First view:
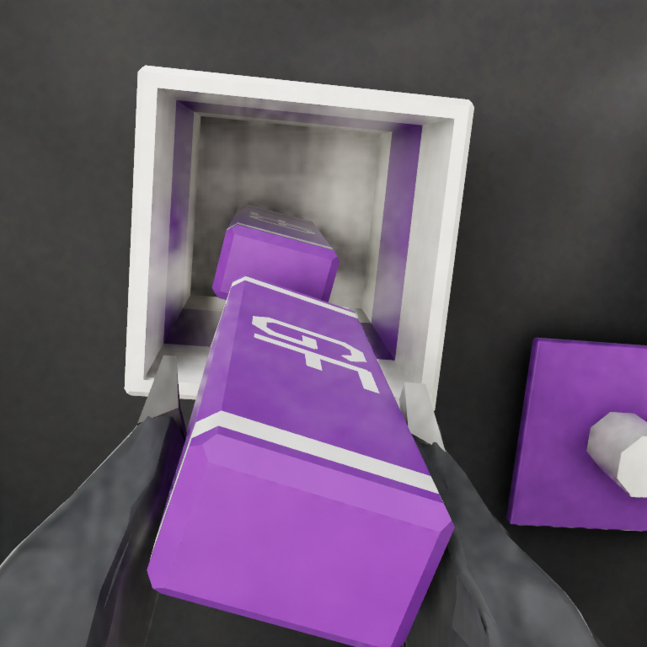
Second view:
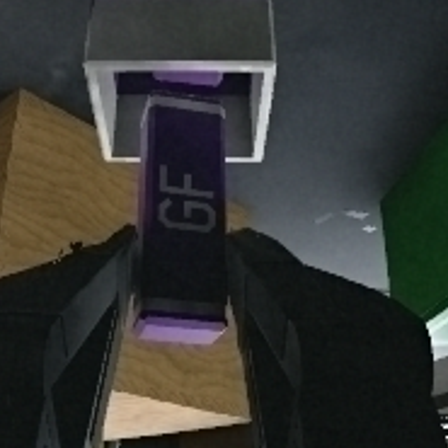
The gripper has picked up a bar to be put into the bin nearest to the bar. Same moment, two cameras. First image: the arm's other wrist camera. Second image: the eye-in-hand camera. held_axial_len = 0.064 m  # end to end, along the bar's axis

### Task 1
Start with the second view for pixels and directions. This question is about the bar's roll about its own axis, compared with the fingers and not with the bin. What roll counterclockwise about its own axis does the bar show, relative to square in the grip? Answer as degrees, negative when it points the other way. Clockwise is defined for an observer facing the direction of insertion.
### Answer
-14.1
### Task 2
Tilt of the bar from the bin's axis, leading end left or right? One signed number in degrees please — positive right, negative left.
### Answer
-0.2
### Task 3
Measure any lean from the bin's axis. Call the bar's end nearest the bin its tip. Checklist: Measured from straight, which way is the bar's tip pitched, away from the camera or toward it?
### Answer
The tip is pitched 1.8° away from the camera.
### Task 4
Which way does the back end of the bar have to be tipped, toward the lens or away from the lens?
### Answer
Away from the lens
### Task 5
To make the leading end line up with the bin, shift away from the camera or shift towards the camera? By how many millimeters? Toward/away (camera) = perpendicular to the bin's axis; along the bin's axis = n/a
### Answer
12 mm away
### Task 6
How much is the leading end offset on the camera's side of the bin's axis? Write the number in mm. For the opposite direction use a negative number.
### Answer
12
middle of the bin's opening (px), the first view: (295, 251)
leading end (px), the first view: (286, 330)
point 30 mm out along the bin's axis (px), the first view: (305, 283)
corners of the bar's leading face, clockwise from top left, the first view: (236, 269), (362, 312), (333, 389), (209, 349)
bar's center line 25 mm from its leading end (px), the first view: (289, 383)
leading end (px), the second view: (182, 105)
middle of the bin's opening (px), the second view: (181, 118)
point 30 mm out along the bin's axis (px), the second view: (179, 212)
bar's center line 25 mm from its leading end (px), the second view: (181, 185)
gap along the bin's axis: 4 mm
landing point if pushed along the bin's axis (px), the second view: (182, 94)
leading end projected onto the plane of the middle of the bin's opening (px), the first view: (285, 325)
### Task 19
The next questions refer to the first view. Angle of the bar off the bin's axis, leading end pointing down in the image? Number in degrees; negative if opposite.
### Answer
-1.8
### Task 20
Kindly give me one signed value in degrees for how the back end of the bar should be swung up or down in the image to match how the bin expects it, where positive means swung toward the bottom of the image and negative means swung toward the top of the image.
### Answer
-1.8°
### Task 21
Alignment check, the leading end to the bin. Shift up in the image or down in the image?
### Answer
up
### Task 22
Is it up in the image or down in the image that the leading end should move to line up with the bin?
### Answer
up
